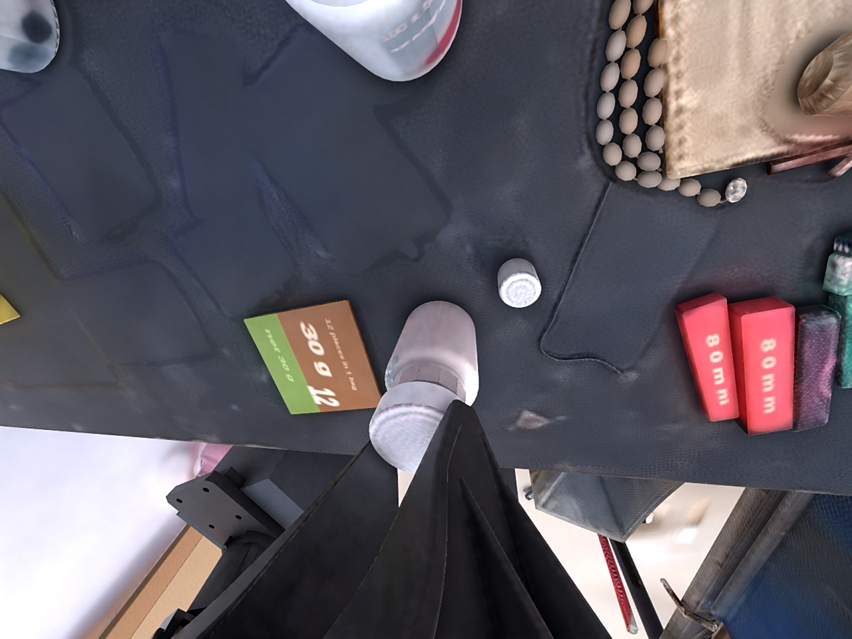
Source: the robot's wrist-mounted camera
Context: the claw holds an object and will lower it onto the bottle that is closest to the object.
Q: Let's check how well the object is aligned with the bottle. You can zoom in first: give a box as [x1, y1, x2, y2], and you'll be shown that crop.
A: [360, 340, 500, 480]
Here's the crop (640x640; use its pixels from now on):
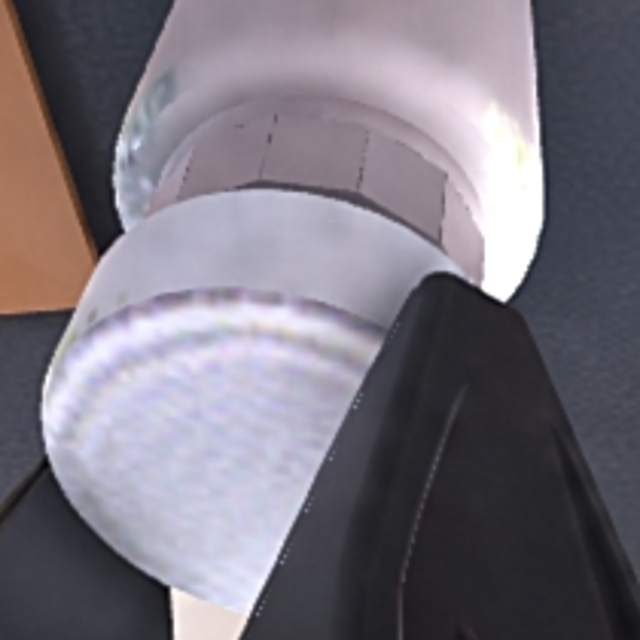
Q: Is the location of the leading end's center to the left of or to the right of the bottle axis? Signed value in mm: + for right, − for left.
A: 0.1
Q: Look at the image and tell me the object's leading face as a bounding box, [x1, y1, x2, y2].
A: [86, 178, 514, 504]
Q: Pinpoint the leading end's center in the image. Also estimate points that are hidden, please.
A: [296, 351]
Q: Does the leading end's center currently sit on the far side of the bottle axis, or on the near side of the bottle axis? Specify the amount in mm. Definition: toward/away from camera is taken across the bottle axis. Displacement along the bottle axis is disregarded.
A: near side, 0.3 mm
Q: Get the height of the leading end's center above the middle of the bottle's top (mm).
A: 3.1 mm
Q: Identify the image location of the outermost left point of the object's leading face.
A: [87, 300]
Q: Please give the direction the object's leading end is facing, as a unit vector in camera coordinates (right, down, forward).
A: [0.18, -0.46, 0.87]
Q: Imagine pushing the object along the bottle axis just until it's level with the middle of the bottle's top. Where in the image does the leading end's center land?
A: [301, 326]
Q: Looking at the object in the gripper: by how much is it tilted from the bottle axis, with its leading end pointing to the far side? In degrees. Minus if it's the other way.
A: -1
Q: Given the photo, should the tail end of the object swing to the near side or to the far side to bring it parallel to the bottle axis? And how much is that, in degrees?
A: near side, 1°
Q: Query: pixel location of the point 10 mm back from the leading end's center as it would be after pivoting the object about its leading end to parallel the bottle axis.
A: [279, 440]
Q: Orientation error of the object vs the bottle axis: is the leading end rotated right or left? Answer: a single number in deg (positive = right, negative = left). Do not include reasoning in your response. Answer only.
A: 2
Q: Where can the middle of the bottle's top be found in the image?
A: [299, 328]
